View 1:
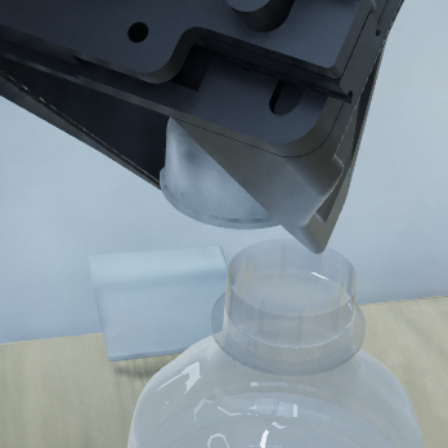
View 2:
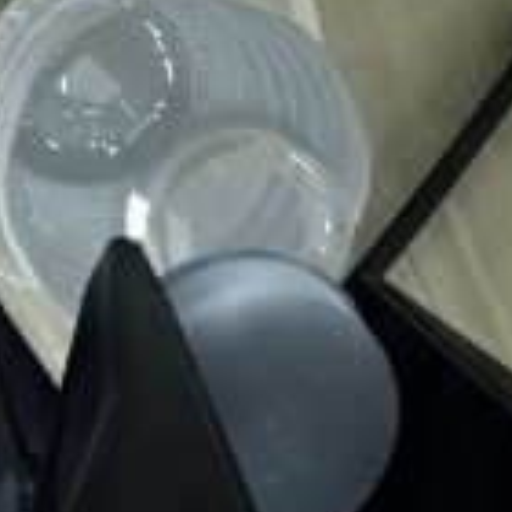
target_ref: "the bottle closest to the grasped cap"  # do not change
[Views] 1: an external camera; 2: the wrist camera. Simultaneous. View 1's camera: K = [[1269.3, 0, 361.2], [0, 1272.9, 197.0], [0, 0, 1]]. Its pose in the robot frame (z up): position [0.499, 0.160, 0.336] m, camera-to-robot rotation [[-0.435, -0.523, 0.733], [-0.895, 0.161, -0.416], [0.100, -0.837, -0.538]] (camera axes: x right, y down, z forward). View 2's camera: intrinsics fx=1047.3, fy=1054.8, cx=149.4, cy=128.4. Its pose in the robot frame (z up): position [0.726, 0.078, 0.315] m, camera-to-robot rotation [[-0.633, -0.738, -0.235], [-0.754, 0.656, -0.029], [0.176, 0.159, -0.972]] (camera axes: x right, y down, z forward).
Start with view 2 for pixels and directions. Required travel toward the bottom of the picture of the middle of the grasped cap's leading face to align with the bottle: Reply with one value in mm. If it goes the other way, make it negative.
-7.6
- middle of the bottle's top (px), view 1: (293, 274)
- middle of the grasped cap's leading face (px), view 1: (241, 182)
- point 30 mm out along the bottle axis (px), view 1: (305, 139)
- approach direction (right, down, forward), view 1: [-0.10, 0.84, 0.54]
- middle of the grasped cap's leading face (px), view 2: (237, 377)
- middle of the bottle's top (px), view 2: (260, 243)
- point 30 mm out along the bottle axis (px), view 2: (345, 324)
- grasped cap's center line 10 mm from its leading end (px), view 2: (263, 421)
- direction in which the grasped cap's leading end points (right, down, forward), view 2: [-0.18, -0.19, 0.97]
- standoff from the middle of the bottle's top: 23.1 mm
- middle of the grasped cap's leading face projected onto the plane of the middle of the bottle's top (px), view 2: (190, 305)
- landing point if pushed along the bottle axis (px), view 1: (235, 286)
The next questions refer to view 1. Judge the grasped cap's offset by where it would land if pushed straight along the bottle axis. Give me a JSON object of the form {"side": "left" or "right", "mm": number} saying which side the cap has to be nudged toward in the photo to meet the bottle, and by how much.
{"side": "right", "mm": 10.7}
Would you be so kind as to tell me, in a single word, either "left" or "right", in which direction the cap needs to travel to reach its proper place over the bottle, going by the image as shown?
right
